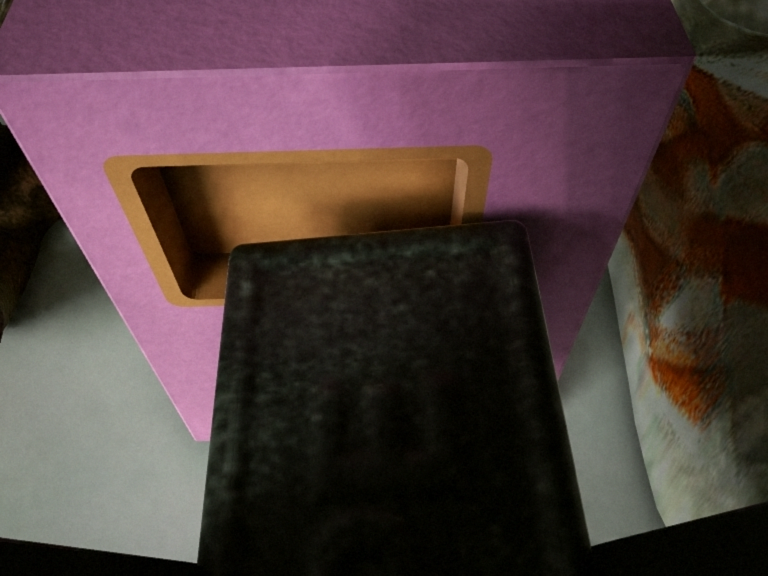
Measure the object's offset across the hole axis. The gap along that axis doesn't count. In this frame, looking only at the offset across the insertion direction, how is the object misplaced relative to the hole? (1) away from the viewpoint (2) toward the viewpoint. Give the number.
1
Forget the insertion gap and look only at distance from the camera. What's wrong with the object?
Too far from the camera.
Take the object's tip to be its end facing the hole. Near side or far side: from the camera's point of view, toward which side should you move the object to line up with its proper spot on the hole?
Near side
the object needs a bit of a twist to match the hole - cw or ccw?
cw
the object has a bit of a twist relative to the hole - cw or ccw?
ccw
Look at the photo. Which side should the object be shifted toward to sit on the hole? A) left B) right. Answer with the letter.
A
